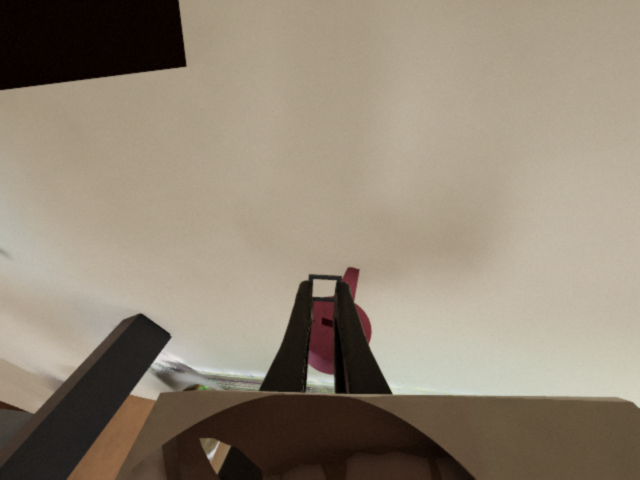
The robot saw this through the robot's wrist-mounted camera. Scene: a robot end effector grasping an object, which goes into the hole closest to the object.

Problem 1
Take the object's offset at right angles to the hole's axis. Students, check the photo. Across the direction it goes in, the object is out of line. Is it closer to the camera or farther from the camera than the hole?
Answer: Closer

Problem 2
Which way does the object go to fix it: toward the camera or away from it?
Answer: Away from the camera, 11.2 mm.

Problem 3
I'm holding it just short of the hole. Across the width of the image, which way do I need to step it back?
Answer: To the right.

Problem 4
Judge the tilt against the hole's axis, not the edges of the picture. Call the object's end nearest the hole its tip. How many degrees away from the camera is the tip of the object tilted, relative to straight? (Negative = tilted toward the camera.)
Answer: 6°

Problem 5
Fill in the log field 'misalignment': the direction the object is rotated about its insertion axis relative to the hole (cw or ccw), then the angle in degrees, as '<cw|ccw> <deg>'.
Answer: ccw 17
